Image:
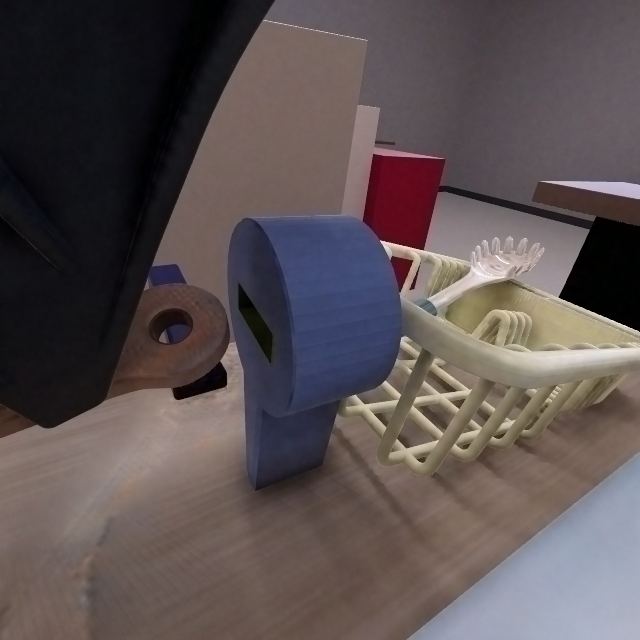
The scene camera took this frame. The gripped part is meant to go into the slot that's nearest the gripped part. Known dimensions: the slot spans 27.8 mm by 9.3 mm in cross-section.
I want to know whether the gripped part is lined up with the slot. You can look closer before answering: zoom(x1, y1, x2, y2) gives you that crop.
zoom(80, 240, 290, 450)
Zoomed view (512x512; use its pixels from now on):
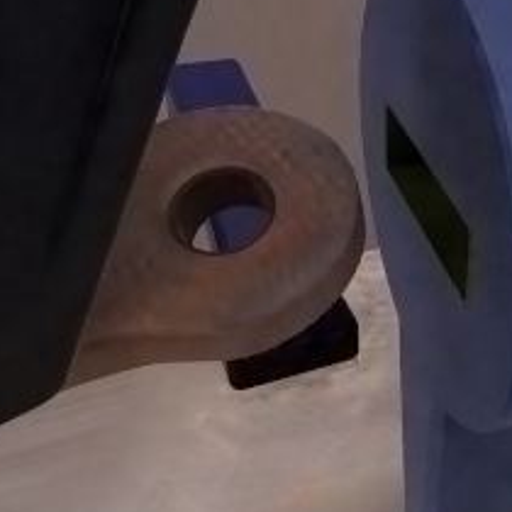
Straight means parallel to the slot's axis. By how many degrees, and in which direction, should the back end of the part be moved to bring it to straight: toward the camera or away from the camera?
7°, toward the camera
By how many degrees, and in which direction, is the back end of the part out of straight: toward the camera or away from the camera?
7°, away from the camera
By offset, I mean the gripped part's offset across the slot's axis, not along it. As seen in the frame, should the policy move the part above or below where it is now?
Below
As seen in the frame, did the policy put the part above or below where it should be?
Above
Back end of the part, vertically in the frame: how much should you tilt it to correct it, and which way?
10°, up
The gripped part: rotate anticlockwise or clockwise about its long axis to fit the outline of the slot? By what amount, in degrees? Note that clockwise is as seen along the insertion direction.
23 degrees anticlockwise
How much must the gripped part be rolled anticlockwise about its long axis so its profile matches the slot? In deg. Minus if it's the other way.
23
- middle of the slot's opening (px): [422, 195]
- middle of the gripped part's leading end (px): [356, 184]
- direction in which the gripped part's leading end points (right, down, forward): [0.88, -0.33, 0.33]
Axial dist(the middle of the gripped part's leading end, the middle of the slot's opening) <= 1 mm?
no
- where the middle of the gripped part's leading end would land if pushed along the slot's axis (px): [423, 173]
